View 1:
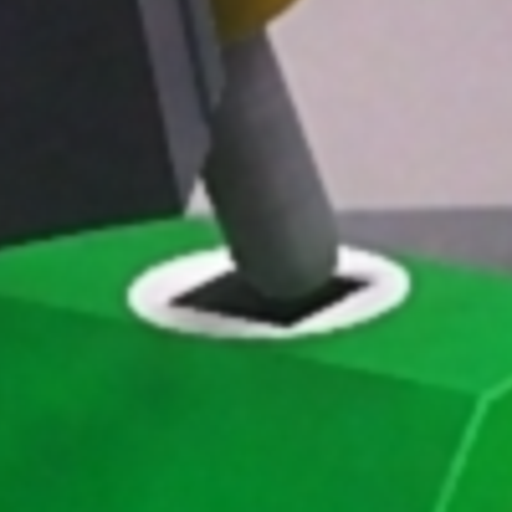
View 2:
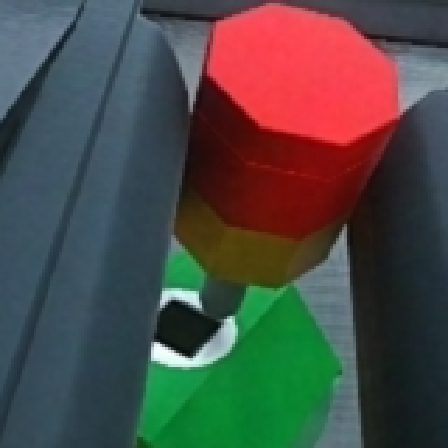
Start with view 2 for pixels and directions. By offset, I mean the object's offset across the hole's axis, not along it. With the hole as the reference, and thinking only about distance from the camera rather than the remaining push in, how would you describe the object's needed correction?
Closer to the camera
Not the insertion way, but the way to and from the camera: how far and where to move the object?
2 mm closer to the camera
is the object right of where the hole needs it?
yes
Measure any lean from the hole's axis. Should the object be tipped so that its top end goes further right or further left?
left
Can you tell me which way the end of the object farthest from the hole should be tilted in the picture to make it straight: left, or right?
Left
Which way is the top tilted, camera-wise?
Toward the camera.
